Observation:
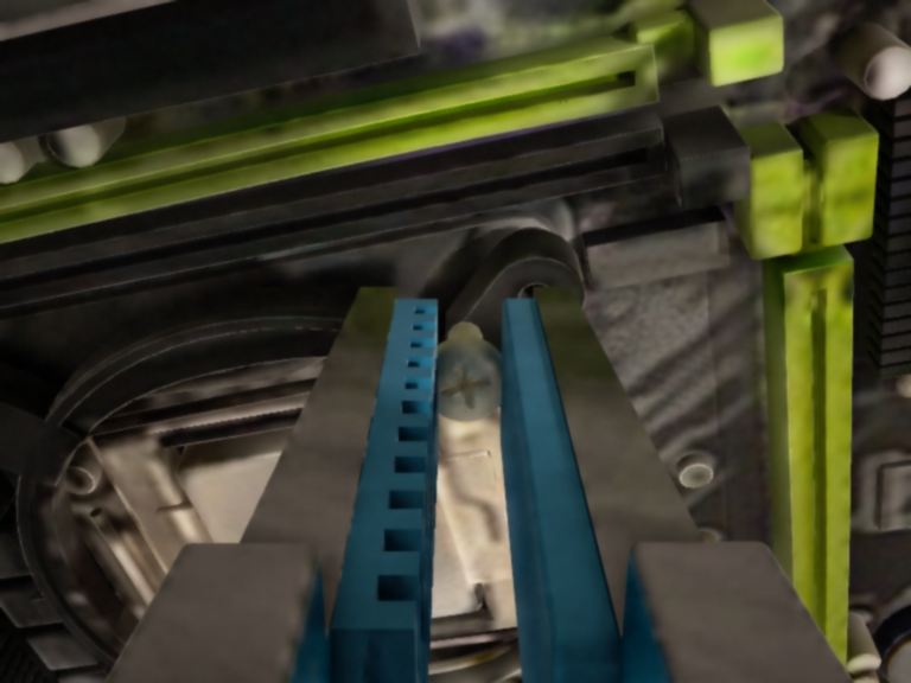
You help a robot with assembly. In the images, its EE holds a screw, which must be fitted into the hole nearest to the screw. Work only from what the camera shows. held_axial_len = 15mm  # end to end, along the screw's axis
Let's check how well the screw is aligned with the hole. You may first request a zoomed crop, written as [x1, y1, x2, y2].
[290, 220, 600, 530]
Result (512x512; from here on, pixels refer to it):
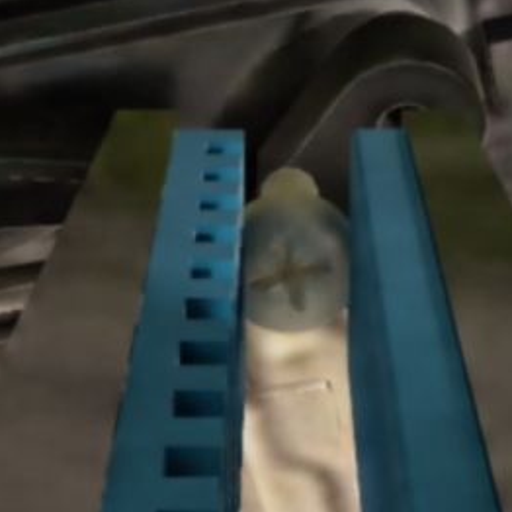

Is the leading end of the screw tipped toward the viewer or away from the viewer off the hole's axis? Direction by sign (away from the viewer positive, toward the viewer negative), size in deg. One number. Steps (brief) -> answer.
If it were straight, the screw would be seen about 34° from end-on
It's seen about 18° from end-on
Its rear end leans 34 - 18 = 16° toward the viewer, so its leading end points away from the viewer
Answer: 16

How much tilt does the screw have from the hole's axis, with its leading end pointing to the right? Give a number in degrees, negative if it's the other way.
-1

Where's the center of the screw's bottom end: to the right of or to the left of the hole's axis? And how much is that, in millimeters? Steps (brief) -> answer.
Leading end at [289, 193], hole at [407, 131]
Gap along the axis ≈ 7.9 mm
Pushed straight in, it lands at [288, 132]
Its miss has a component of 118.3 px to the left
Scale that way ≈ 13.72 px/mm
Offset = 118.3 / 13.72 = 8.6 mm
Answer: 8.6 mm left
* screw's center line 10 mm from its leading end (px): [289, 243]
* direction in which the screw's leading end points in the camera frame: [0.01, -0.32, 0.95]
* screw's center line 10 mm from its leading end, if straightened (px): [290, 282]
